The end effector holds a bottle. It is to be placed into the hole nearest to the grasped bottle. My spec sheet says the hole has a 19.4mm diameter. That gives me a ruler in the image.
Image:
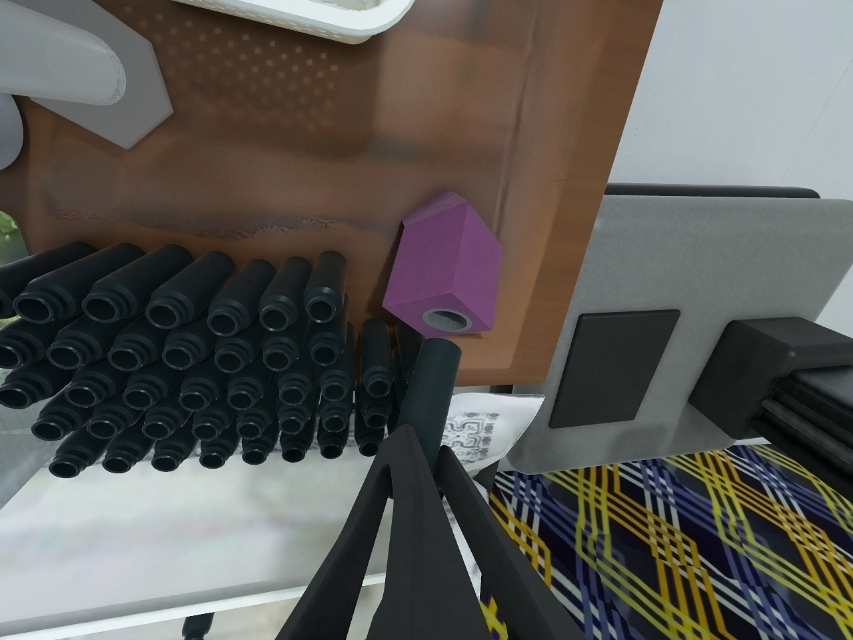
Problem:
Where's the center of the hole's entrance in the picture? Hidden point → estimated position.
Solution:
(447, 320)

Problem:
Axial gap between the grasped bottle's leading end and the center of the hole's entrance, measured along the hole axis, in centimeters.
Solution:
1.52 cm

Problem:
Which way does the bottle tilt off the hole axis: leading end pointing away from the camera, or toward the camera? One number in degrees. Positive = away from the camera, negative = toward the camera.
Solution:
8

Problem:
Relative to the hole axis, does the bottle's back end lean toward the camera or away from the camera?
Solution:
Toward

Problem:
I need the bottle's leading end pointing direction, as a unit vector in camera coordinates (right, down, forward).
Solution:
[0.26, -0.80, 0.54]

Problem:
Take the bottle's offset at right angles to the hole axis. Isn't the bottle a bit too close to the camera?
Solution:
Yes

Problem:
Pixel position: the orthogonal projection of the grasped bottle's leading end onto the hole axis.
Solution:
(441, 349)

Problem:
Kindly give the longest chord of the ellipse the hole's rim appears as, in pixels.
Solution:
41 px

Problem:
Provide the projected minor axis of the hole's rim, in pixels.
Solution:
18 px

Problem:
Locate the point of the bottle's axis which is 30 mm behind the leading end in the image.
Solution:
(424, 410)

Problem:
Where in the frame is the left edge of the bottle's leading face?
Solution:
(422, 342)

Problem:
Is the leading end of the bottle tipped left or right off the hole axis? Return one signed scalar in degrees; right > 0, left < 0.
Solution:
4

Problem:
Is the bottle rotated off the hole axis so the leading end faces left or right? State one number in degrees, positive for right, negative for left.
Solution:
4

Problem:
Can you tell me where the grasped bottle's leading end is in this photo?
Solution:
(442, 347)

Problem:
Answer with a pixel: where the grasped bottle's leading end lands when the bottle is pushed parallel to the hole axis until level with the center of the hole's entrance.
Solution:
(447, 318)
